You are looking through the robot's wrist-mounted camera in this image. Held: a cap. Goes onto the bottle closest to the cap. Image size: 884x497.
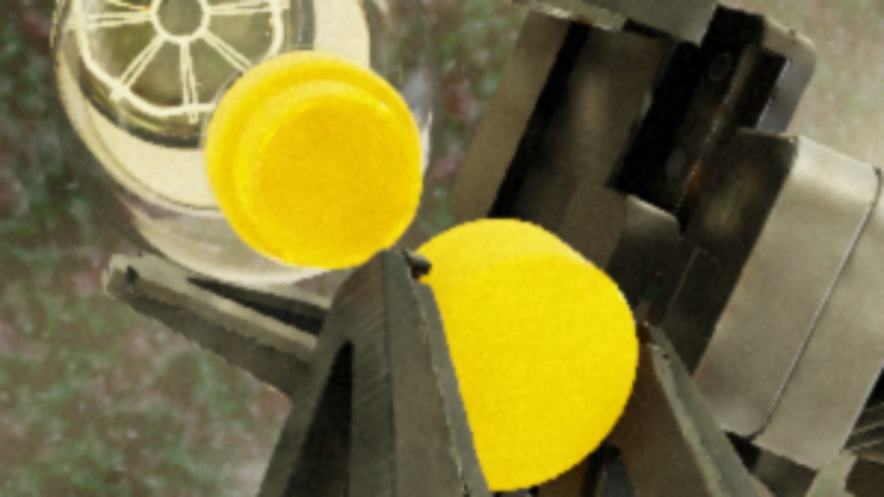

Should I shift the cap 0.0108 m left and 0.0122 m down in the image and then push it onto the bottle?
Not yet. That move goes the wrong way. Swing the cap's back end 4.6° left and 4.0° up in the image, pivoting on its leading end. Move the cap 0.0108 m left and 0.0122 m up in the image. Then guide it straight on.
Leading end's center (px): (482, 334)
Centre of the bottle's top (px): (336, 183)
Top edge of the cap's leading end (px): (487, 218)
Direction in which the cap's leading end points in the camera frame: [-0.35, -0.34, 0.88]
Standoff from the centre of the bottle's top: 0.0315 m
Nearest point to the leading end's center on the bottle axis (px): (393, 243)
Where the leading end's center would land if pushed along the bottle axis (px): (412, 262)
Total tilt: 6.1°
